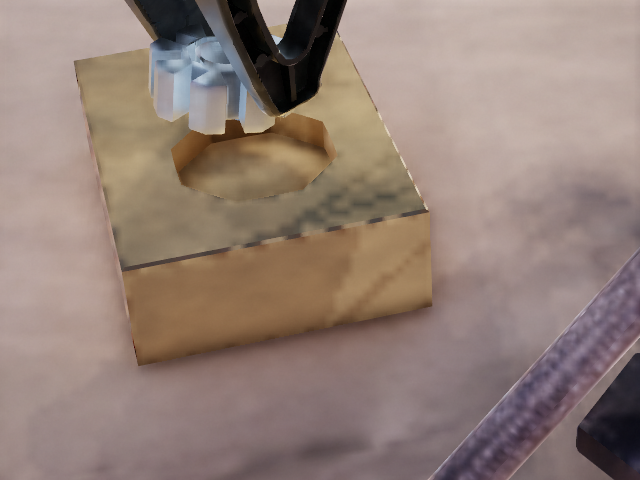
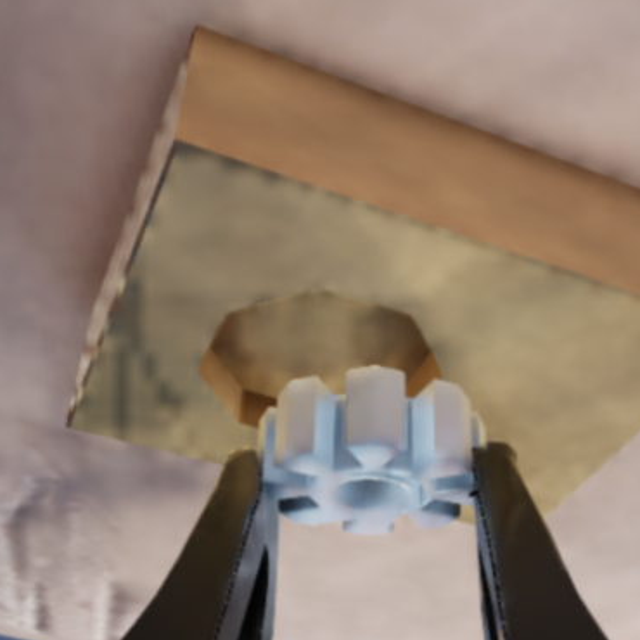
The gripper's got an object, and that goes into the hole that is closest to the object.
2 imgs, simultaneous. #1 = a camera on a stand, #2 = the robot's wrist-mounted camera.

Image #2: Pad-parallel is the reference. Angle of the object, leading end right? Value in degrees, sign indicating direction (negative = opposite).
+1
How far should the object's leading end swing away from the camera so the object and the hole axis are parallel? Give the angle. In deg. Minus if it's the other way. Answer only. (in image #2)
+10
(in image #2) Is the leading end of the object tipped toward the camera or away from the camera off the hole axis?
toward
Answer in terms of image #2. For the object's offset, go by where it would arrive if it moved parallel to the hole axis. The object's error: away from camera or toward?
Toward the camera.
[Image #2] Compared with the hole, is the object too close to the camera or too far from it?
Too close
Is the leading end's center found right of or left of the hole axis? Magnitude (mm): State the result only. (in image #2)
right, 7.9 mm
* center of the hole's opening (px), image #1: (253, 152)
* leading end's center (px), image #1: (221, 101)
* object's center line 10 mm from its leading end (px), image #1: (223, 60)
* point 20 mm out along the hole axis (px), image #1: (245, 74)
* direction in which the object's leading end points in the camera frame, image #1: [-0.08, 0.85, 0.53]
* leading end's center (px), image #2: (372, 419)
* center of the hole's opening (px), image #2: (319, 372)
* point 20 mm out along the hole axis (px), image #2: (316, 481)
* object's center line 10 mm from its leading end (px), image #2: (371, 482)
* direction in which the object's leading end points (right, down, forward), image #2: [0.02, -0.85, 0.52]
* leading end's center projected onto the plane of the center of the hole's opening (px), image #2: (371, 364)
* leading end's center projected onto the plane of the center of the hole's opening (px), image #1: (225, 141)
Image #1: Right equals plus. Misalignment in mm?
-5.8 mm
